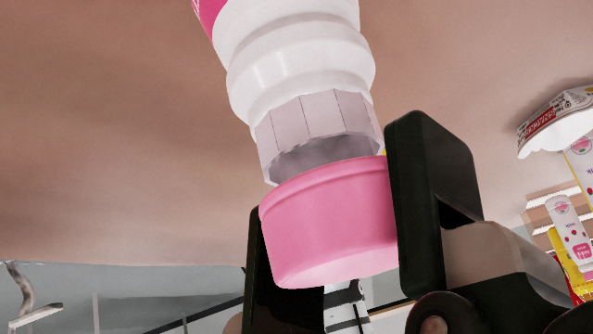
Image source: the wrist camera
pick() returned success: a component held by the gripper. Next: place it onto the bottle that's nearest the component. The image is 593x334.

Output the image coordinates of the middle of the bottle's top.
[324, 163]
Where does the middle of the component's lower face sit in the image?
[337, 190]
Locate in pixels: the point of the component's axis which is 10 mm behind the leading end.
[348, 229]
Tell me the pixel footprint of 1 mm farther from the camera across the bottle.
1.4
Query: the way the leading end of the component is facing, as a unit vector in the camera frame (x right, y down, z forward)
[-0.22, -0.90, 0.38]
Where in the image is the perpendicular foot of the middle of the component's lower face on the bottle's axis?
[334, 201]
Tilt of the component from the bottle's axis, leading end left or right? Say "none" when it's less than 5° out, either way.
none
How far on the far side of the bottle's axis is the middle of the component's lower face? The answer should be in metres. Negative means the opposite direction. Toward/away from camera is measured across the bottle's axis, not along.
-0.008
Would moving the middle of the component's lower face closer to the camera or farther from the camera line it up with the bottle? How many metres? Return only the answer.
0.008 m farther
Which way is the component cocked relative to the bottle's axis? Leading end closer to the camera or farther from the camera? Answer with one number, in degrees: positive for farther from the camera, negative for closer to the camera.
-1
